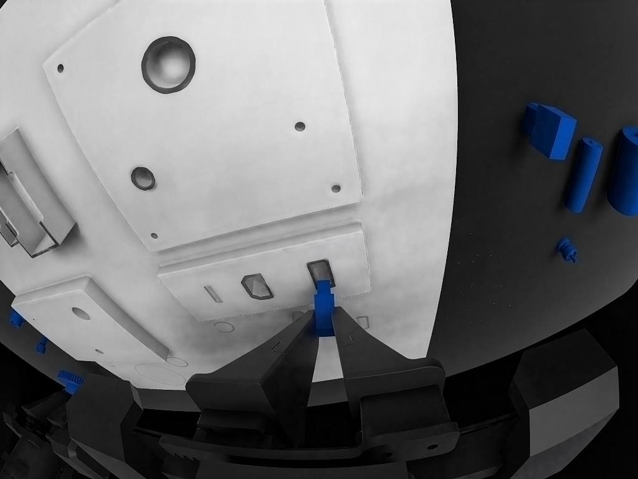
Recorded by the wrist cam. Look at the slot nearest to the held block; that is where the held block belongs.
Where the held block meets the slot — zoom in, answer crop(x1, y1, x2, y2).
crop(270, 240, 370, 340)
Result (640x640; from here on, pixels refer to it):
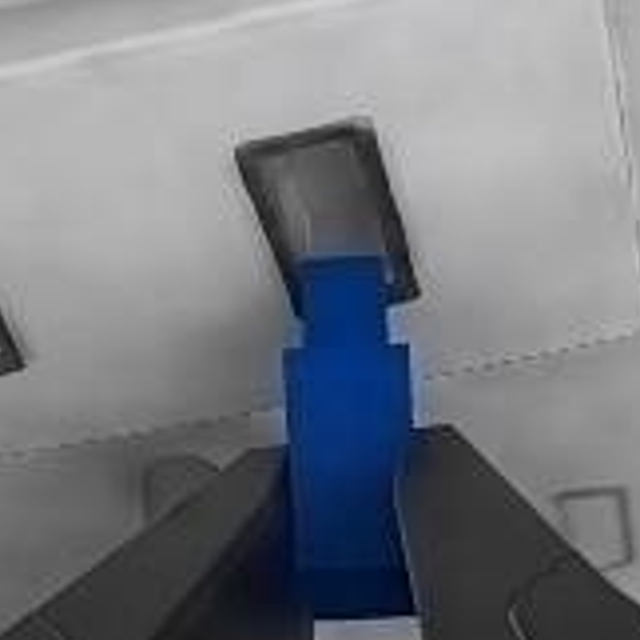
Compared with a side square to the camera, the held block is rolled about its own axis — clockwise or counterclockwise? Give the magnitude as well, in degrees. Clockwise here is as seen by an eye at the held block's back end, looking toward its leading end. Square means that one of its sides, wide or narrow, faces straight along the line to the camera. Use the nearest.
0 degrees
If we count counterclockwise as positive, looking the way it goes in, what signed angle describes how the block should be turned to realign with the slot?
10°
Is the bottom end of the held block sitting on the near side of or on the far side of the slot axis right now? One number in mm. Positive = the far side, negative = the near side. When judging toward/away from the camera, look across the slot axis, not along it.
+9.6
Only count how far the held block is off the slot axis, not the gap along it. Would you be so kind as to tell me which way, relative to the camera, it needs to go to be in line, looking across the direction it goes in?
Toward the camera
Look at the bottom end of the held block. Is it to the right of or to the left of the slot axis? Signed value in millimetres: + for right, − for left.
+0.2
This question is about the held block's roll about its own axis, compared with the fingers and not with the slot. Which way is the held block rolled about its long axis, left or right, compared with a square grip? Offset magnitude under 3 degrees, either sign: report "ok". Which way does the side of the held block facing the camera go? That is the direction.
right
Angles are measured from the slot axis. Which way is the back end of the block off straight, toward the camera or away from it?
Away from the camera, by 4°.
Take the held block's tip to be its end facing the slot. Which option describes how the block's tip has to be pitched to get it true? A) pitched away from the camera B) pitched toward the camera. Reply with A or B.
A
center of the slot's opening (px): (332, 227)
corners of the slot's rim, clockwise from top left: (261, 160), (353, 140), (398, 288), (314, 305)
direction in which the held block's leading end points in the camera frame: [-0.03, -0.72, 0.70]
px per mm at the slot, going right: 12.0
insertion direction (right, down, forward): [-0.08, -0.67, 0.74]
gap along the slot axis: 2.4 mm
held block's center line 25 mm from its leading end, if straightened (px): (373, 571)
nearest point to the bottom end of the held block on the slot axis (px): (335, 249)
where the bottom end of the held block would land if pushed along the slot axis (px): (343, 298)
